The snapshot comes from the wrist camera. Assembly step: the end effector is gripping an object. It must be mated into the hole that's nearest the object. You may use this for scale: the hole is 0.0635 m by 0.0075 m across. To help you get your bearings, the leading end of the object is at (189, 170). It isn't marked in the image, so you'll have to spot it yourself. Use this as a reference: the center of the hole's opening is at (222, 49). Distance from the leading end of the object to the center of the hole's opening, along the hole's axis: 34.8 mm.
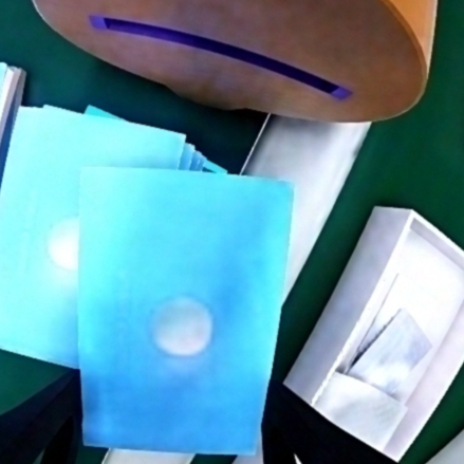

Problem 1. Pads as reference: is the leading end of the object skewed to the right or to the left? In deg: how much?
Right, 1°
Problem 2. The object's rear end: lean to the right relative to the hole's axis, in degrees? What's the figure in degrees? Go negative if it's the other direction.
12
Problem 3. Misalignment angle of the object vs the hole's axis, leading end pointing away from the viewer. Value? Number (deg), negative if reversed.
1
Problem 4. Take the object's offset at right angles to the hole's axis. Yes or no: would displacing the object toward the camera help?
Yes
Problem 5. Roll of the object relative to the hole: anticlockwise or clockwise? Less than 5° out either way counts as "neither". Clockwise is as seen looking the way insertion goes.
neither
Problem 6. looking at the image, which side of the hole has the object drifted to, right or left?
right
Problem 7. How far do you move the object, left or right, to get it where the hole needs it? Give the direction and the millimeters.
0.6 mm left
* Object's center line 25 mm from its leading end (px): (182, 263)
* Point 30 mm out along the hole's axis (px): (192, 150)
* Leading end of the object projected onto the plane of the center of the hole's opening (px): (223, 55)
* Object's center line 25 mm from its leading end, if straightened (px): (163, 259)
